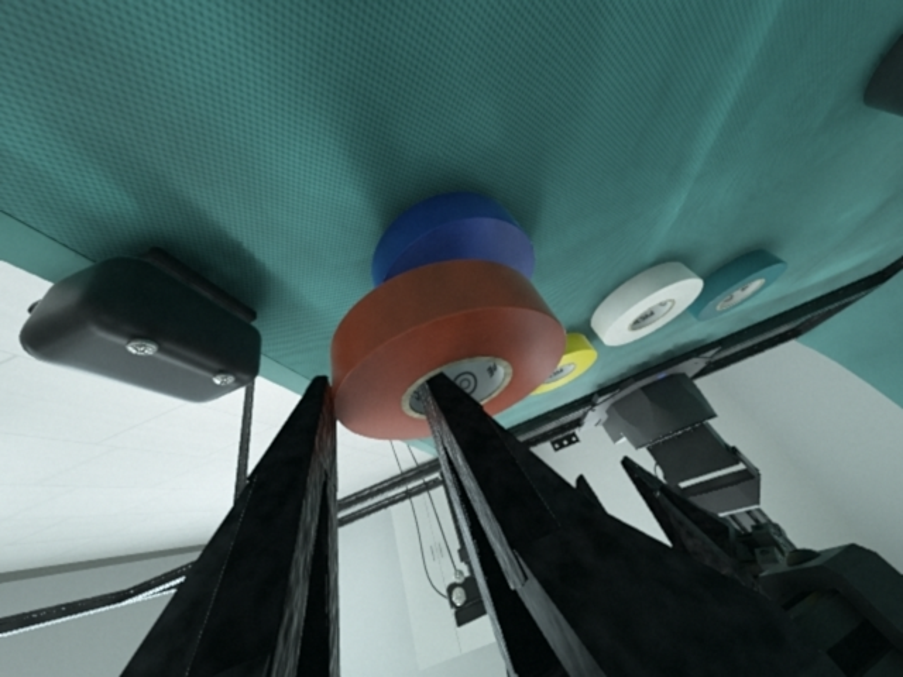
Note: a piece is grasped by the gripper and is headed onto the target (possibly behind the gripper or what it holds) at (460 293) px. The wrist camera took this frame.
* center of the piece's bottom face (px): [442, 346]
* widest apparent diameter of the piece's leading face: 216 px
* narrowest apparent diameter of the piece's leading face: 129 px
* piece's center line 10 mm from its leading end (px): [450, 368]
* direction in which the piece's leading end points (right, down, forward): [-0.29, -0.76, 0.58]
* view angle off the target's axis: 49°
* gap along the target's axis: 29 mm
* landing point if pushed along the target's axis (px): [422, 292]
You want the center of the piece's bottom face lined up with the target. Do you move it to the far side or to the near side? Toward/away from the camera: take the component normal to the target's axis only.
far side
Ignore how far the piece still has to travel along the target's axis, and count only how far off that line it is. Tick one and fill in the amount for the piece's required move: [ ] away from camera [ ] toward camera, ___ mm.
Away from camera, 11 mm
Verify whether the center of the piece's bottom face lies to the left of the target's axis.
yes
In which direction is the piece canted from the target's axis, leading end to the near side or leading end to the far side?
far side
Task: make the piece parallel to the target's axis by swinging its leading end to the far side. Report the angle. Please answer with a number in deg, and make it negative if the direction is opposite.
-3
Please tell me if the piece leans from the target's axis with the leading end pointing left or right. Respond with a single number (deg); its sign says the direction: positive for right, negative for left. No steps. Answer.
1
